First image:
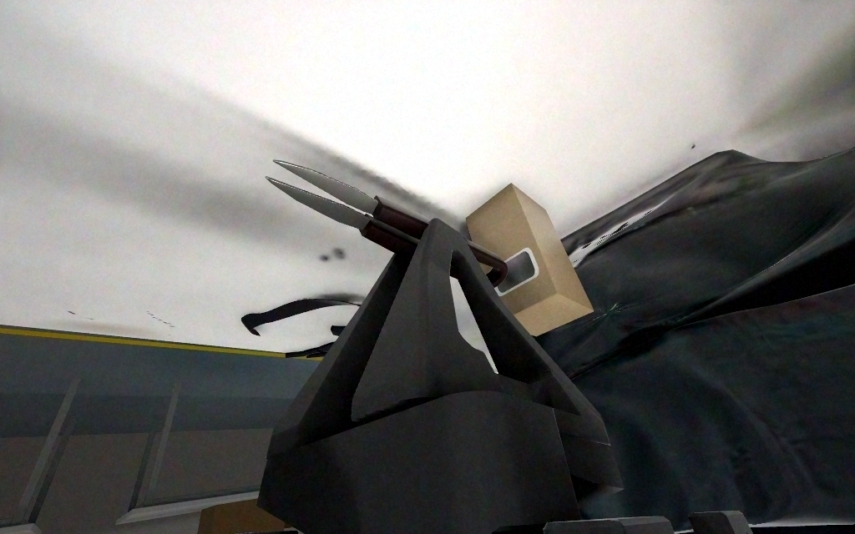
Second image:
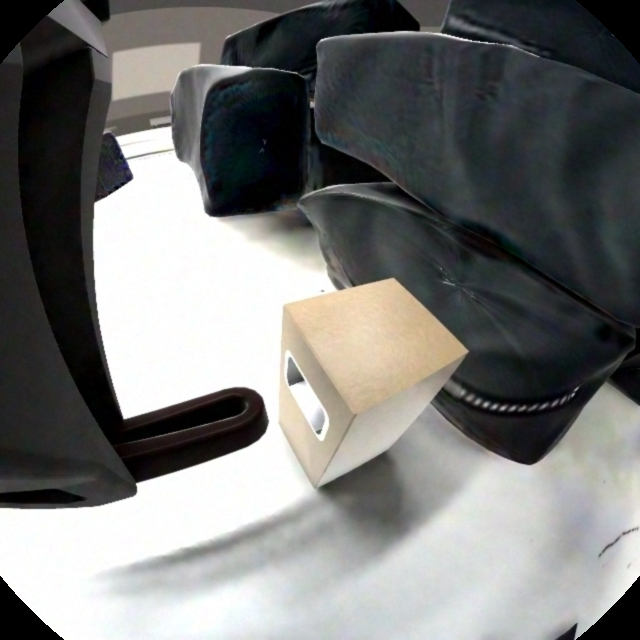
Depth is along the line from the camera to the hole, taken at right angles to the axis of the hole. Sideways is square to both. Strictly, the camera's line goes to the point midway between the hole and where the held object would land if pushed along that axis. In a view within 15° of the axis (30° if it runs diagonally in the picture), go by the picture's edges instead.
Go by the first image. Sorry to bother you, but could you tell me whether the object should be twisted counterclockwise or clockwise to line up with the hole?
Clockwise

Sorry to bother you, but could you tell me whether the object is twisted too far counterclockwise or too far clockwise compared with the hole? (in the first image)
Counterclockwise

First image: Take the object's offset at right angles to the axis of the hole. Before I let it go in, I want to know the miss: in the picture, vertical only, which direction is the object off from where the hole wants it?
Down

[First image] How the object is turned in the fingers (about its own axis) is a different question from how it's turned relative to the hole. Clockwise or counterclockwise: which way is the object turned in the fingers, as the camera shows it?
counterclockwise

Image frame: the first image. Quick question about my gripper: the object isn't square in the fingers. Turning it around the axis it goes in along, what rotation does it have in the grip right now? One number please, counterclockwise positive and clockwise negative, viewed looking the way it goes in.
24°

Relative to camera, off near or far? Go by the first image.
Near

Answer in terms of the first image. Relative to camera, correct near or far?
Far
